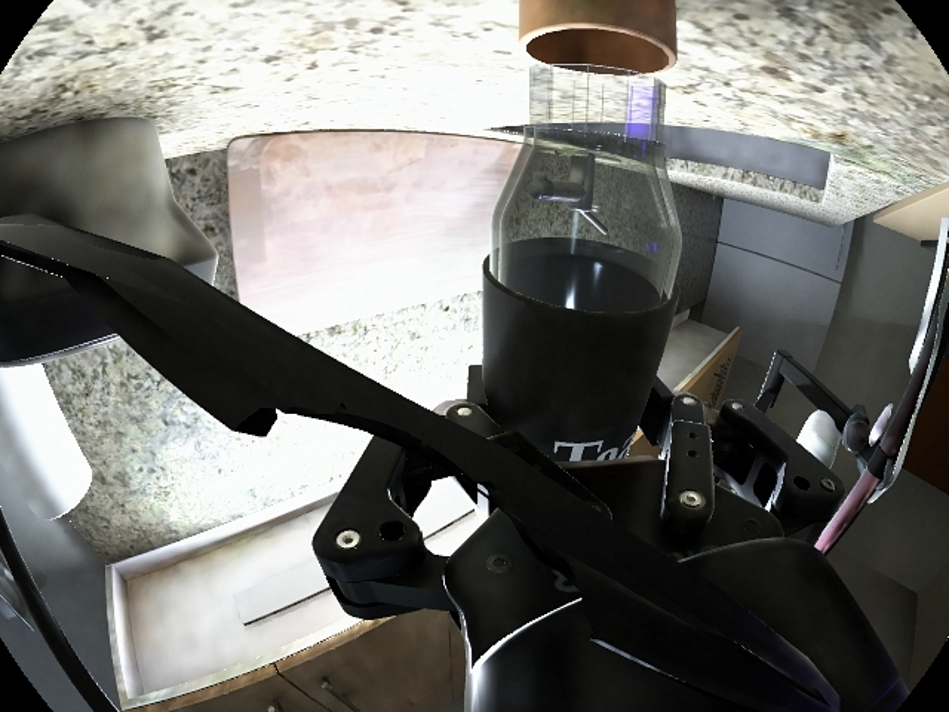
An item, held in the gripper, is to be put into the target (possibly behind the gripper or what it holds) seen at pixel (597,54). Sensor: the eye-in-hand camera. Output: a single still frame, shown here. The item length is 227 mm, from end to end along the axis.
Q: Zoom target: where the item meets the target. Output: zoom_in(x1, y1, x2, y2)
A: zoom_in(369, 0, 949, 580)
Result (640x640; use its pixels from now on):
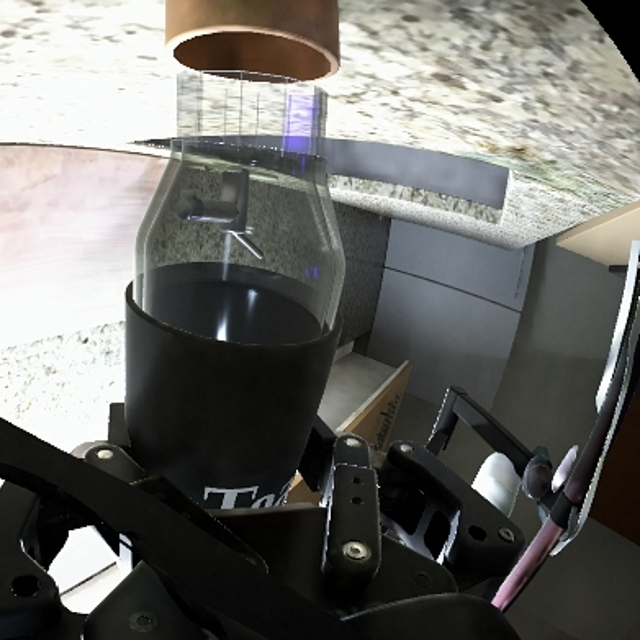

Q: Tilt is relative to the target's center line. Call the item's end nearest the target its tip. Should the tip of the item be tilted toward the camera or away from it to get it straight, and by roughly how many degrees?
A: Away from the camera, 9°

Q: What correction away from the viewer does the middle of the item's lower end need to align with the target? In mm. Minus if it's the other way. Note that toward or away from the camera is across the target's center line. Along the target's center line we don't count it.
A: -0.4

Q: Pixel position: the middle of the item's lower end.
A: [251, 83]

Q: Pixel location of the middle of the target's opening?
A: [252, 60]

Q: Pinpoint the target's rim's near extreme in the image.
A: [252, 31]

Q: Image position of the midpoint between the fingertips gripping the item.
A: [205, 416]

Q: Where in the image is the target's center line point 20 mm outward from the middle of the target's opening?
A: [250, 127]

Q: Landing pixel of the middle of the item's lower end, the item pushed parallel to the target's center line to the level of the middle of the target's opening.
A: [252, 60]
